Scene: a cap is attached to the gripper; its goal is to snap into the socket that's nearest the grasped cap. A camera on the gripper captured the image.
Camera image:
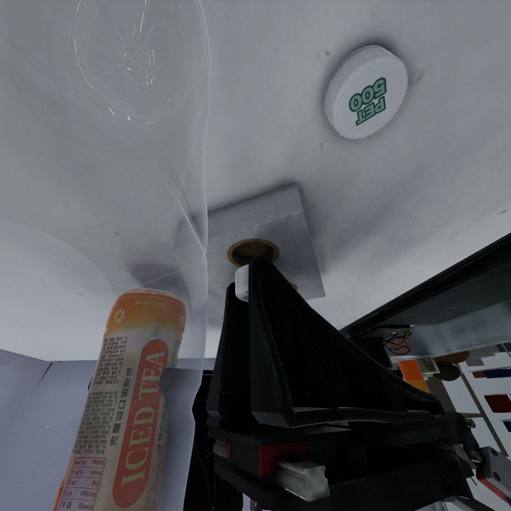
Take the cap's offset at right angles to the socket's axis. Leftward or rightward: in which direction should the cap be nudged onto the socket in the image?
Leftward
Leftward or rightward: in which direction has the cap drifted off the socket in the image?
Rightward
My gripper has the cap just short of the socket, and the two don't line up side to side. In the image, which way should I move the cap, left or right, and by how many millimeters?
Left, 2.1 mm
